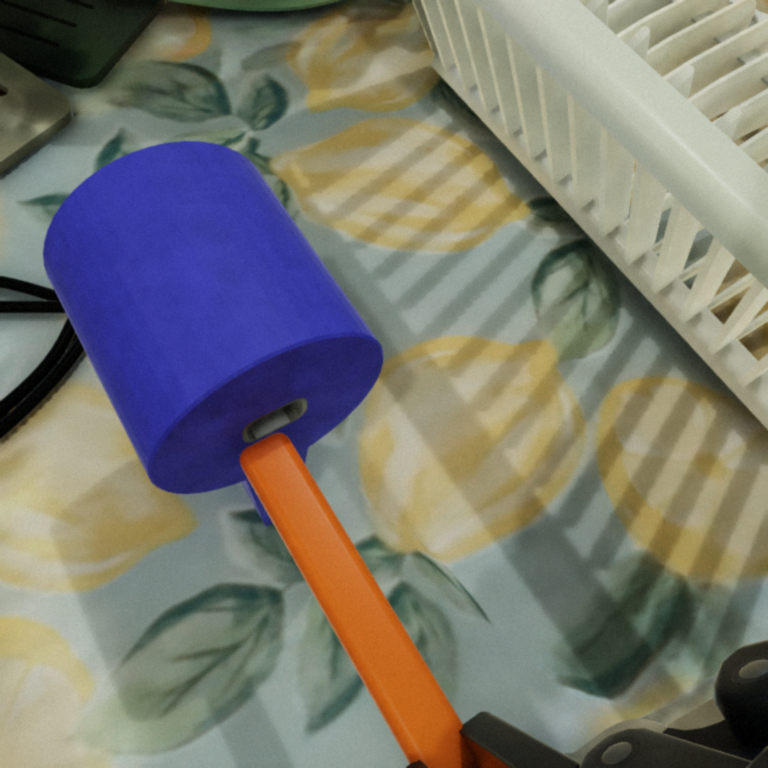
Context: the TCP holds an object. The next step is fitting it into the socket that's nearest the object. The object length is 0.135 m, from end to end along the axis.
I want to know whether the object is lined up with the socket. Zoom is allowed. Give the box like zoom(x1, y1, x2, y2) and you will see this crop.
zoom(120, 310, 370, 560)
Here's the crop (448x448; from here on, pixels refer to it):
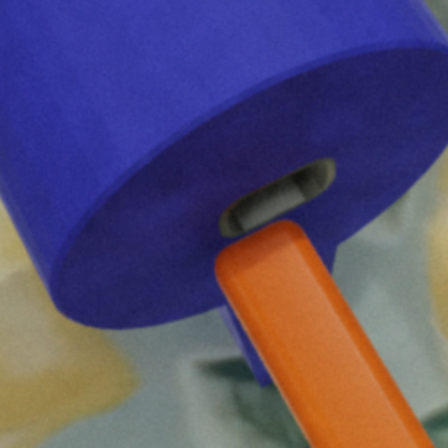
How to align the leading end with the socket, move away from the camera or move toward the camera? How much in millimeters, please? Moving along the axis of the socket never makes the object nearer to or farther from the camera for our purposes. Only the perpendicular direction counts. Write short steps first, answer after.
Leading end at (250, 239), socket at (278, 198)
Gap along the axis ≈ 3.0 mm
Pushed straight in, it lands at (238, 218)
Its miss has a component of 2.5 px toward the camera
Scale that way ≈ 3.21 px/mm
Offset = 2.5 / 3.21 = 0.8 mm
=> 0.8 mm away
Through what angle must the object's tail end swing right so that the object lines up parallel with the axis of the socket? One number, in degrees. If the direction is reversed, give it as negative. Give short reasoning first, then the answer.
Leading end at (250, 239)
20 mm back along its center line: (337, 387)
If it were straight, that would be at (337, 387)
The difference has a component of 0.4 px right
At about 9.37 px/mm, that's 0.4 / 9.37 = 0.0 mm
Its tail end leans asin(0.0 / 20) = 0° that way
=> 0
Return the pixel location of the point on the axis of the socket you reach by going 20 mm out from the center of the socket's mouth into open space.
(364, 341)
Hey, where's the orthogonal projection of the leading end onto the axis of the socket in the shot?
(290, 218)
